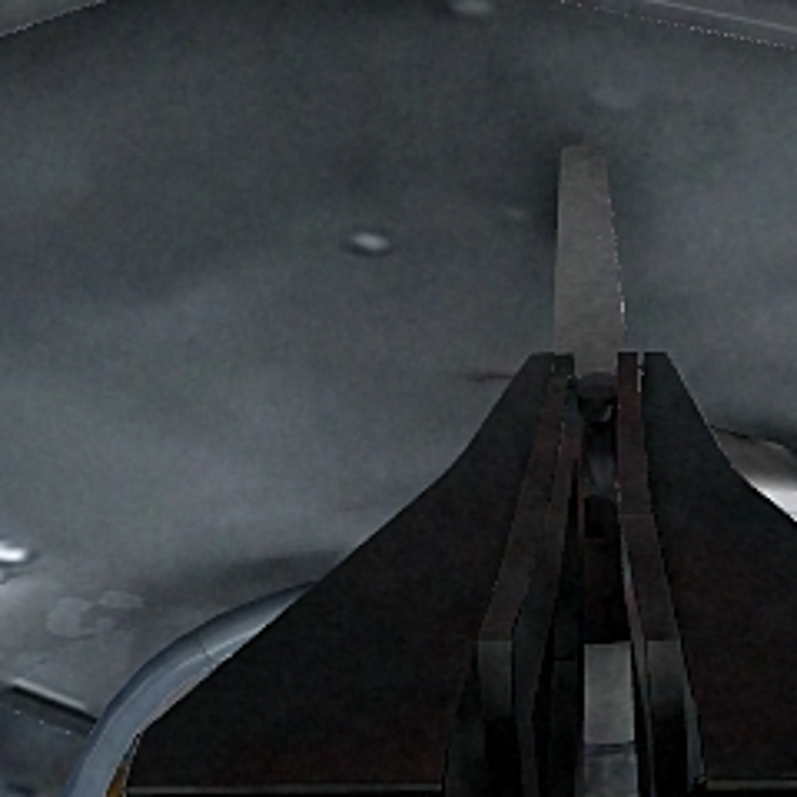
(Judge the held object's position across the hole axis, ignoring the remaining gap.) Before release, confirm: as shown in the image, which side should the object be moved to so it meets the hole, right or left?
Left
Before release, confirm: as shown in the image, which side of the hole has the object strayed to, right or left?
Right
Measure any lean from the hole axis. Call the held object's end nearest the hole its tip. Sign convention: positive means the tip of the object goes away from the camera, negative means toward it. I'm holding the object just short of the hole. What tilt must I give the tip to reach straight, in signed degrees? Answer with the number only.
15
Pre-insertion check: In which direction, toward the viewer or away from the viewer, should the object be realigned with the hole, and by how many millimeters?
Toward the viewer, 3 mm
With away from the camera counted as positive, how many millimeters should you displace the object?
-3 mm
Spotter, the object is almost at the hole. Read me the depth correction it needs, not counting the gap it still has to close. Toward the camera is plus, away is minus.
+3 mm
